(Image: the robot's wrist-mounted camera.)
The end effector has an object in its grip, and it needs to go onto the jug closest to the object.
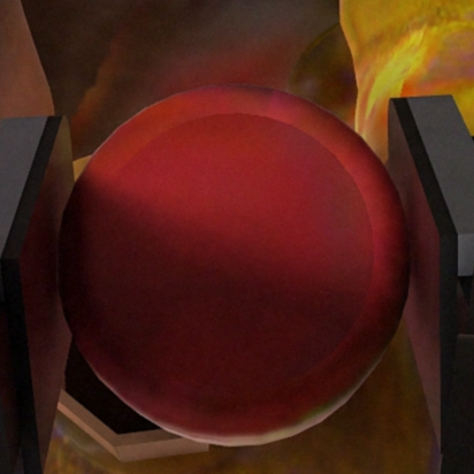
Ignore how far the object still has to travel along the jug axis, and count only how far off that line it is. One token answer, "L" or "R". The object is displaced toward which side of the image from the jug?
R
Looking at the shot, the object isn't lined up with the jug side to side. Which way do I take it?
Left
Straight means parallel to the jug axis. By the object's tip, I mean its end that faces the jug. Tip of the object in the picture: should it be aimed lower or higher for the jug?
lower
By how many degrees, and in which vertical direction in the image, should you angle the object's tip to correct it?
5° down
